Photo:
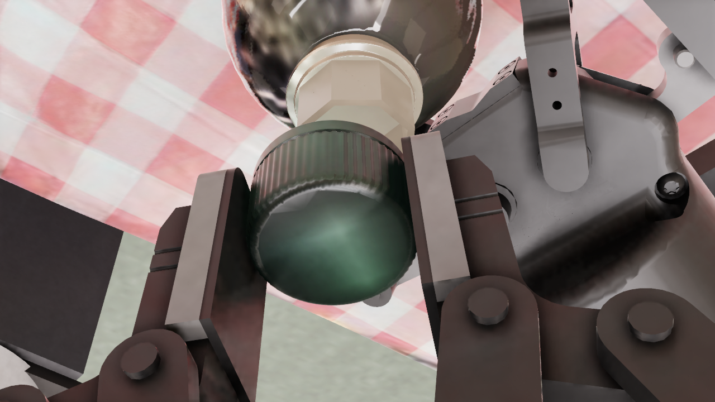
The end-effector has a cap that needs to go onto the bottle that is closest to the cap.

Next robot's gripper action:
Swing the cap's tail end 5 degrees away from the camera, pivoting on its leading end. Shift the cap 4 mm right. Then push it straight on.
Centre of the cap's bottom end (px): [332, 187]
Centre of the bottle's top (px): [355, 146]
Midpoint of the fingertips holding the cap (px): [331, 215]
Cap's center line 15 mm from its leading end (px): [332, 239]

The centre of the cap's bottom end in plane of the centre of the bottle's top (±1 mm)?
No
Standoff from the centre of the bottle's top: 12 mm
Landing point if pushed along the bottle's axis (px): [333, 147]
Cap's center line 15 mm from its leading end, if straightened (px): [331, 245]
